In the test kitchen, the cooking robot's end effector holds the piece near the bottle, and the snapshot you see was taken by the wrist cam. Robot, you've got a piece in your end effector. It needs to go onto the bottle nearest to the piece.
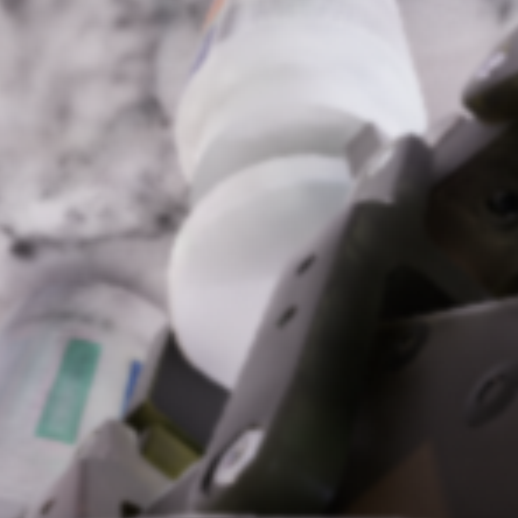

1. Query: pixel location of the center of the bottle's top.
(301, 203)
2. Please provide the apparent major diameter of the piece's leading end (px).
260 px
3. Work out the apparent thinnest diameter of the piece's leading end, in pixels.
223 px
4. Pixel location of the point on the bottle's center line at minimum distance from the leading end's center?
(301, 234)
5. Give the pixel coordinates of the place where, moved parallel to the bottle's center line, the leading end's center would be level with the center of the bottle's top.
(301, 242)
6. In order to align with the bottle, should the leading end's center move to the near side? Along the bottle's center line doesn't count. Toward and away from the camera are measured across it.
yes
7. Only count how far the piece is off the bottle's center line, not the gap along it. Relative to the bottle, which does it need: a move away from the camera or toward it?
toward
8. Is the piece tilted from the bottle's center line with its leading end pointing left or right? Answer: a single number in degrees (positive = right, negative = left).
-8
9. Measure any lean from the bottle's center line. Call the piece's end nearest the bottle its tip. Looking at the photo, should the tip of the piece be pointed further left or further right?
It should be pointed further right.
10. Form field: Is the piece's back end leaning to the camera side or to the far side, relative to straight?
The back end leans 7° to the camera side.
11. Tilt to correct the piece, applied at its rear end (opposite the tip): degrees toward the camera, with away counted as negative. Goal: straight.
-7°
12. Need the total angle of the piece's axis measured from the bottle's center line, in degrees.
11 deg
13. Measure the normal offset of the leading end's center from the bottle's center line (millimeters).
8.7 mm
